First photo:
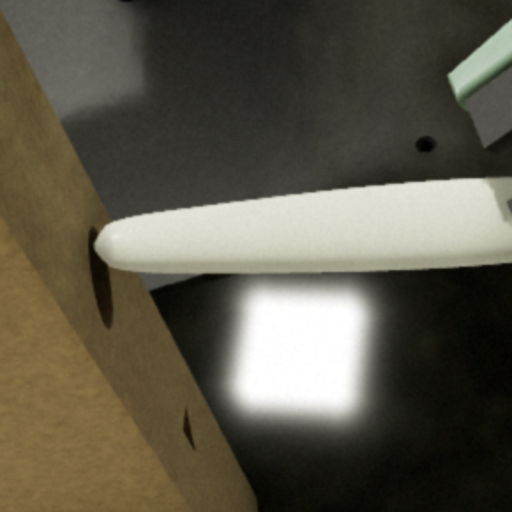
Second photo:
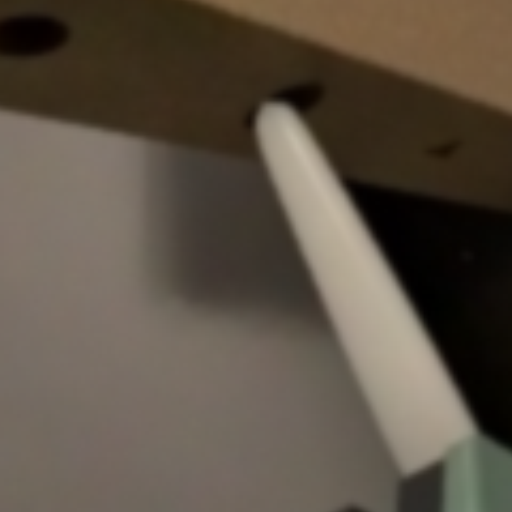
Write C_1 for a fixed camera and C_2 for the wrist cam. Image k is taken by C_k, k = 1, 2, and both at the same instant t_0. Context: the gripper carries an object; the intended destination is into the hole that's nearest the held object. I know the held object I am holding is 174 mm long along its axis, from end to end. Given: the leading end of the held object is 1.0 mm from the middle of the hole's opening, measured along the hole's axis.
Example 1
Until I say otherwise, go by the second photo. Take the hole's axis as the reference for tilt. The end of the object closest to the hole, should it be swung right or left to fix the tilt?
It should be swung right.
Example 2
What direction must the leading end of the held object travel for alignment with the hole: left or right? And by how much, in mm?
2.3 mm right
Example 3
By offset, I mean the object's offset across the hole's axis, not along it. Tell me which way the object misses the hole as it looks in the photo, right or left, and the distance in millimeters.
Left, 2.3 millimeters
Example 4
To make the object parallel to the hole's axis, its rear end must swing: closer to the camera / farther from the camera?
closer
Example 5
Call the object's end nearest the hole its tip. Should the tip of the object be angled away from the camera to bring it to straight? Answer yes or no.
yes
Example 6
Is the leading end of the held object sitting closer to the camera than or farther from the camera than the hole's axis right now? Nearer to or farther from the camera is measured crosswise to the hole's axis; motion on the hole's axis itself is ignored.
closer
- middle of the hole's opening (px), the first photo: (100, 277)
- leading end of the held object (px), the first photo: (94, 246)
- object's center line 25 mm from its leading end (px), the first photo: (296, 233)
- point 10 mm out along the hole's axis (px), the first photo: (178, 258)
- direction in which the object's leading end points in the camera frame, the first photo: [-0.98, 0.09, -0.18]
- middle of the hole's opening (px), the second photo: (284, 106)
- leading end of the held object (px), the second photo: (266, 104)
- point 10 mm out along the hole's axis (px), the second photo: (299, 174)
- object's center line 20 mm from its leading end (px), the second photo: (334, 241)
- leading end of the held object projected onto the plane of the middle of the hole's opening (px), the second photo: (265, 97)
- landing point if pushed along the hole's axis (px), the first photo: (87, 248)
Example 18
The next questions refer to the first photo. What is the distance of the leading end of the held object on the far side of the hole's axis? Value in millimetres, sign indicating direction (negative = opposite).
-3.2
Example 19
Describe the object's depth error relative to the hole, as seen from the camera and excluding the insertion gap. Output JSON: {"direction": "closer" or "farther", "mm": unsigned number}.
{"direction": "closer", "mm": 3.2}
